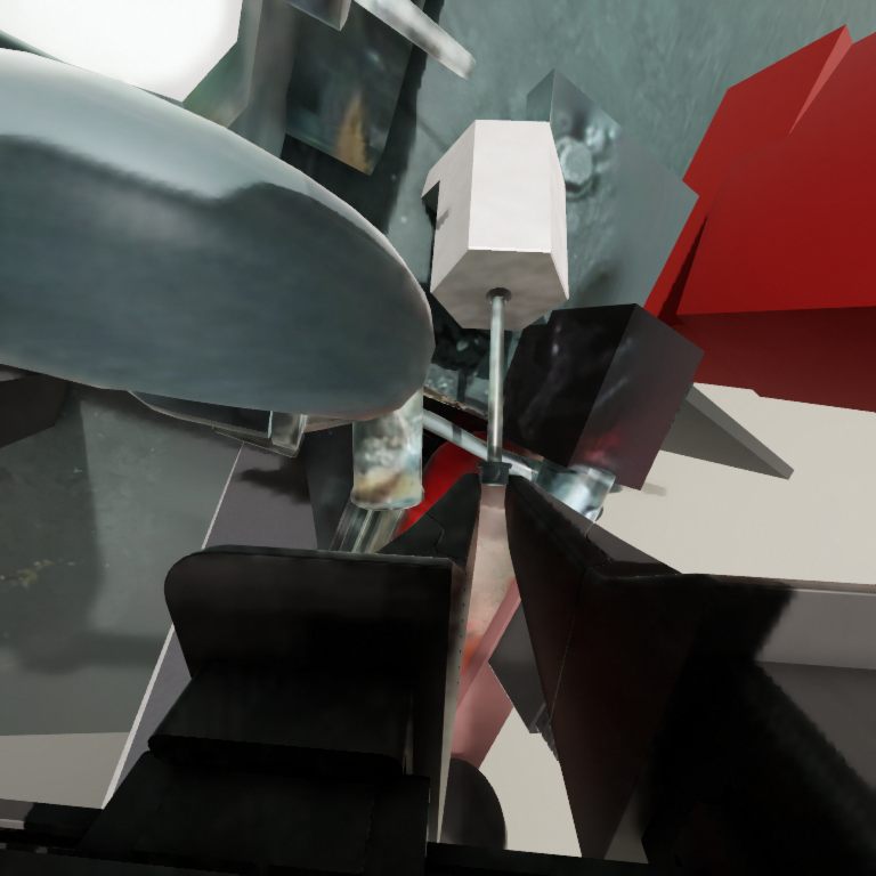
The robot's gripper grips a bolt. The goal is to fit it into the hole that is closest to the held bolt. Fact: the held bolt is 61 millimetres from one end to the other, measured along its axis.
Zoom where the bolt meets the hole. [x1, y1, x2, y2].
[440, 240, 580, 380]
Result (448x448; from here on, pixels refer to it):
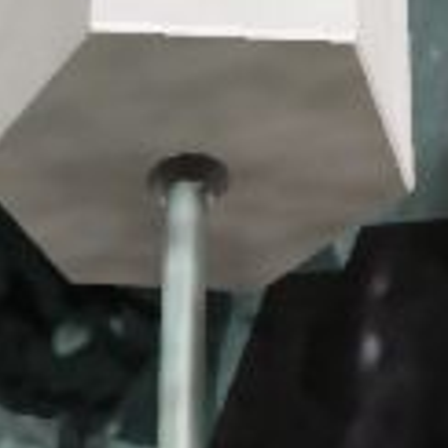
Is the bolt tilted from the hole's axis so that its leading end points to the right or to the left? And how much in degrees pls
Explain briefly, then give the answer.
Leading end at [186, 190]
20 mm back along its center line: [181, 372]
If it were straight, that would be at [181, 365]
The difference has a component of 1.1 px to the right
At about 10.37 px/mm, that's 1.1 / 10.37 = 0.1 mm
Its back end leans asin(0.1 / 20) = 0° that way
So: 0°
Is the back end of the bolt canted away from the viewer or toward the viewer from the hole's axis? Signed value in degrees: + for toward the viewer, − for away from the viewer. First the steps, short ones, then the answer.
If it were straight, the bolt would be seen about 53° from end-on
It's seen about 57° from end-on
Its back end leans 57 - 53 = 4° away from the viewer, so its leading end points toward the viewer
So: -4
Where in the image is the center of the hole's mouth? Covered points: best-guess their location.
[188, 181]
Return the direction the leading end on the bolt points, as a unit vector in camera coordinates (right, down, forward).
[0.05, -0.98, 0.19]
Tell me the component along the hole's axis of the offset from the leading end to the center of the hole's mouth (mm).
1.2 mm
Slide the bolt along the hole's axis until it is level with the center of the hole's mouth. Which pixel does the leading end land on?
[186, 180]
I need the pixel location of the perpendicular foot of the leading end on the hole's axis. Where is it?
[188, 191]
